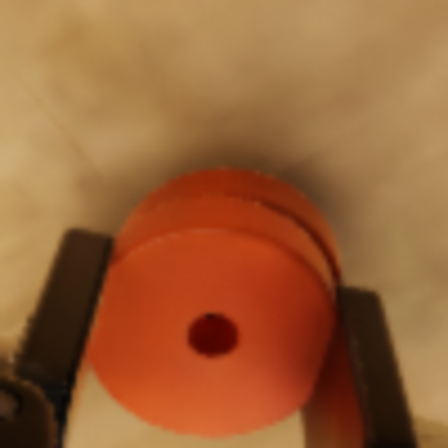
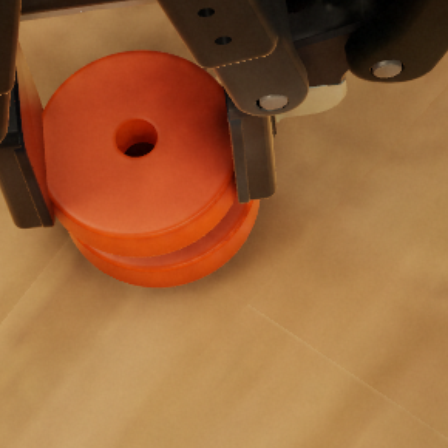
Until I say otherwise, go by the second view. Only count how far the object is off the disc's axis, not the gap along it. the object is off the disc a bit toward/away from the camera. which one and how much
away, 1.6 mm
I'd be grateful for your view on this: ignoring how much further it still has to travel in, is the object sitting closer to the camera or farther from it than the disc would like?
farther
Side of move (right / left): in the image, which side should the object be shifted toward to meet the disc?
Right
